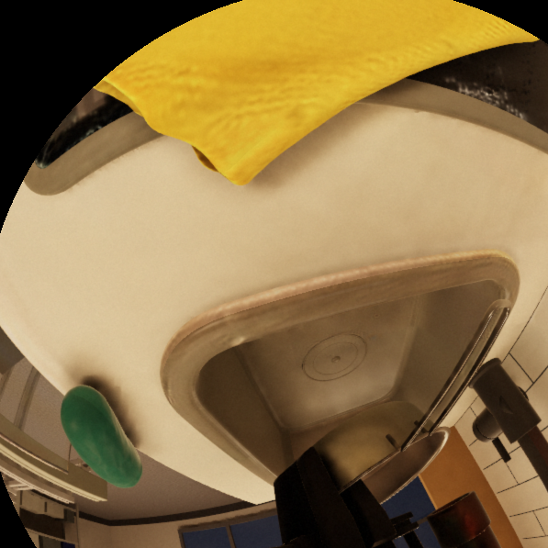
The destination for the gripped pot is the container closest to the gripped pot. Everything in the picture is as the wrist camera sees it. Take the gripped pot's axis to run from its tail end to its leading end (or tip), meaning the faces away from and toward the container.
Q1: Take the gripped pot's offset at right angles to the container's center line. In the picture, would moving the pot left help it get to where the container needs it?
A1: No

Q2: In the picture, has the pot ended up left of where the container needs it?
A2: Yes

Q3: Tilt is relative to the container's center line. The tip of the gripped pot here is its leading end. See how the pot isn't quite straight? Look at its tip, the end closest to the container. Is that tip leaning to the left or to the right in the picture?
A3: Left

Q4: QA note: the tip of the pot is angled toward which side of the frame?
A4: Left

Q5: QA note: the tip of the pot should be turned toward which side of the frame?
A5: Right

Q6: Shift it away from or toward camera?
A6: Away

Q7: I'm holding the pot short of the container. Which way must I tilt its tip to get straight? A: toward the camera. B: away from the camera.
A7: A

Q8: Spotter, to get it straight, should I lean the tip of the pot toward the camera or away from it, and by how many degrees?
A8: Toward the camera, 5°

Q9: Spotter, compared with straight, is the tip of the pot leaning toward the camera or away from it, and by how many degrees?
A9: Away from the camera, 5°
